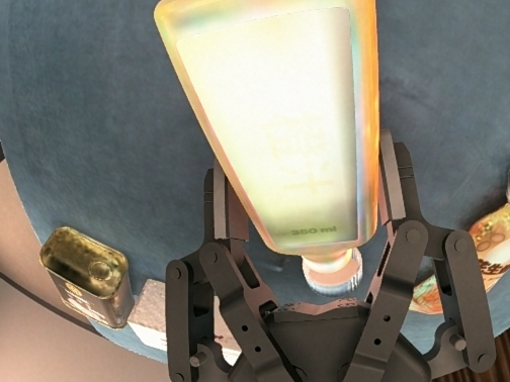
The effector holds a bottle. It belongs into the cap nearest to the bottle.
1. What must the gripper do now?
Swing the bottle's back end 12 degrees farther from the camera, pivoting on its leading end. Shift the bottle 1.7 mm right and 3.8 mm closer to the camera. Then guide it straight in.
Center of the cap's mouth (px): (331, 261)
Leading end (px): (327, 250)
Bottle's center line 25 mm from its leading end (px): (322, 231)
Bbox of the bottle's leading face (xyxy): [302, 229, 352, 273]
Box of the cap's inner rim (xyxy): [304, 241, 358, 283]
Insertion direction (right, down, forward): [0.13, 0.79, 0.60]
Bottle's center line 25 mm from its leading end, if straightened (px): (321, 224)
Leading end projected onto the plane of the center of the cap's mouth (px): (328, 257)
